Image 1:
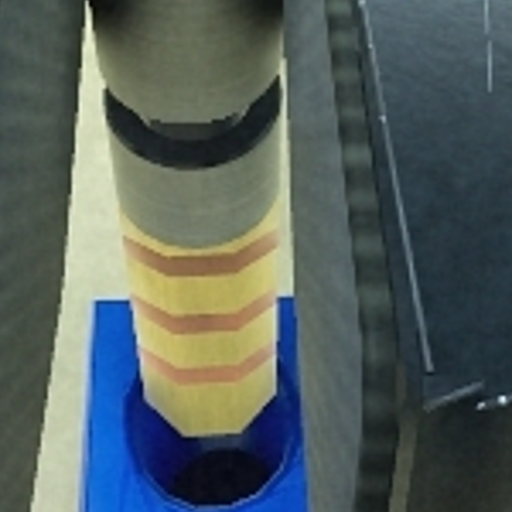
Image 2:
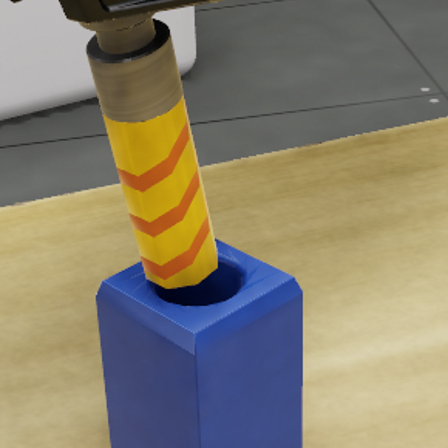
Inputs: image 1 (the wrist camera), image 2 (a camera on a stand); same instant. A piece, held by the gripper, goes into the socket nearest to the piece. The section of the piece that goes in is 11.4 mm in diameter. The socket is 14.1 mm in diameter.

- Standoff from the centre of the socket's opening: 4 mm

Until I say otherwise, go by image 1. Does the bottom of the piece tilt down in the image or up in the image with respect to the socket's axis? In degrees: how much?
Down, 10°
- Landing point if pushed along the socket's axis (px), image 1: [211, 384]
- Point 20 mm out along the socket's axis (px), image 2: [191, 169]

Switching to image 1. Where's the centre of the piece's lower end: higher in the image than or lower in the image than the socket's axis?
Higher
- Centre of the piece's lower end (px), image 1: [210, 372]
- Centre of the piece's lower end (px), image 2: [181, 265]
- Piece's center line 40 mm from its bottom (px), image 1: [193, 102]
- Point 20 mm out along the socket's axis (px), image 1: [203, 356]
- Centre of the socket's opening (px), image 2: [196, 278]
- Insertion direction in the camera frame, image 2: [0.12, 0.84, 0.53]
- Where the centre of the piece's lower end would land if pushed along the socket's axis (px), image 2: [183, 286]

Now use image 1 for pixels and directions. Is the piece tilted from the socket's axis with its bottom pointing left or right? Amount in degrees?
0°
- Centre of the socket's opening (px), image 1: [212, 419]
